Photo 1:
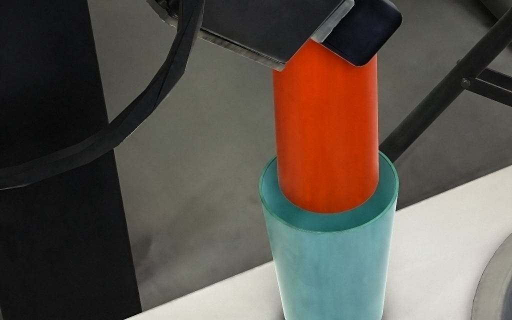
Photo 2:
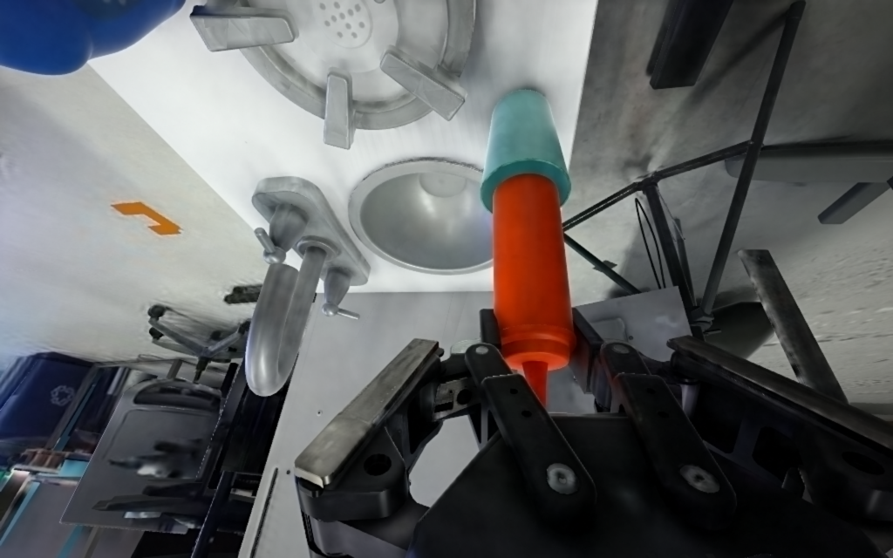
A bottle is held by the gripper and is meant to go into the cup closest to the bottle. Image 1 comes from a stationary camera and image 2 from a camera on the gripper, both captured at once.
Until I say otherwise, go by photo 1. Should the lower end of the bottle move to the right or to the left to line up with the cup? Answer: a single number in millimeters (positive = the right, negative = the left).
0
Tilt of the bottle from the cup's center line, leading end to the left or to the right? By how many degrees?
0°
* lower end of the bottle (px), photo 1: [328, 180]
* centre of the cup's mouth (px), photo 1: [328, 183]
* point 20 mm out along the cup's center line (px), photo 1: [327, 141]
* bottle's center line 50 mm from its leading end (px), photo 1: [324, 69]
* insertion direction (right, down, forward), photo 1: [0.06, 0.72, 0.69]
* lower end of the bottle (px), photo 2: [524, 196]
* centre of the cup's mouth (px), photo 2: [524, 194]
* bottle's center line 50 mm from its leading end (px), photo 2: [529, 274]
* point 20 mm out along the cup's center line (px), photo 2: [525, 222]
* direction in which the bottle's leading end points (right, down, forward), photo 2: [0.06, -0.87, 0.49]
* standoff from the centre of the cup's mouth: 1 mm
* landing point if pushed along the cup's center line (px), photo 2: [524, 194]
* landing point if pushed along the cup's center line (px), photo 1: [328, 182]
